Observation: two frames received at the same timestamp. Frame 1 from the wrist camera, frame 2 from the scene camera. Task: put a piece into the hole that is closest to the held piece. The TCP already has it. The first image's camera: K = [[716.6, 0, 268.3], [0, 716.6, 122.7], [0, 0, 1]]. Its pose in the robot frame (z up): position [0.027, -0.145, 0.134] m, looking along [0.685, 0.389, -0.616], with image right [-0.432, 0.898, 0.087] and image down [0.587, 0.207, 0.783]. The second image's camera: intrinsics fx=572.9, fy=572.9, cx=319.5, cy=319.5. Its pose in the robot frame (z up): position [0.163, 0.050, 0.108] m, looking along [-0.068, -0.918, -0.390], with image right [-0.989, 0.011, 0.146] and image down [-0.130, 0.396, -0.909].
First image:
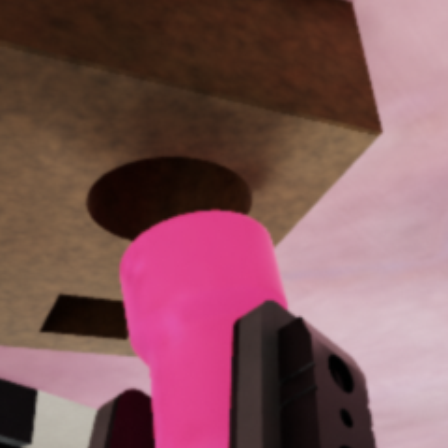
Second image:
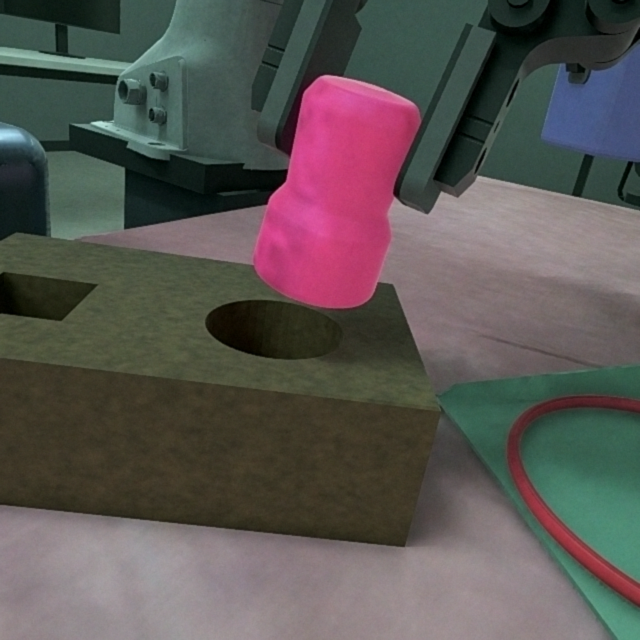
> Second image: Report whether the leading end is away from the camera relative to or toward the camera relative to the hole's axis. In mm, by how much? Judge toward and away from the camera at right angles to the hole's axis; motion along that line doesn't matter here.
Toward, 2.7 mm

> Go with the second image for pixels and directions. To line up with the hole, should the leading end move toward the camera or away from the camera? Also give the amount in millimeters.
Away, 2.7 mm
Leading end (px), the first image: [195, 252]
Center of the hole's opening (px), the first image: [170, 204]
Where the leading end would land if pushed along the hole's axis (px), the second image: [303, 334]
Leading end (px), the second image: [312, 278]

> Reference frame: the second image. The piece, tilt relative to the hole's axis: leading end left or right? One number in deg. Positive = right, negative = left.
-7

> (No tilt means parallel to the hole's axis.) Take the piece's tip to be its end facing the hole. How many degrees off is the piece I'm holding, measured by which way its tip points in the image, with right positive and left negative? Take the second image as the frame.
-7°

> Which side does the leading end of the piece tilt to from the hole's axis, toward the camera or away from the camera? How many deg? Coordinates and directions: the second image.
Away, 6°

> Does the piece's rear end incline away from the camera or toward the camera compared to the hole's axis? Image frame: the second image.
Toward
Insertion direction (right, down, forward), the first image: [-0.09, -0.78, 0.62]
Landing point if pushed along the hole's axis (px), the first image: [194, 189]
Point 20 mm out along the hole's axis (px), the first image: [171, 282]
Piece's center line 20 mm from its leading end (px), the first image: [213, 337]
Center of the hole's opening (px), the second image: [275, 326]
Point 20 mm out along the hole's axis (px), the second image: [284, 258]
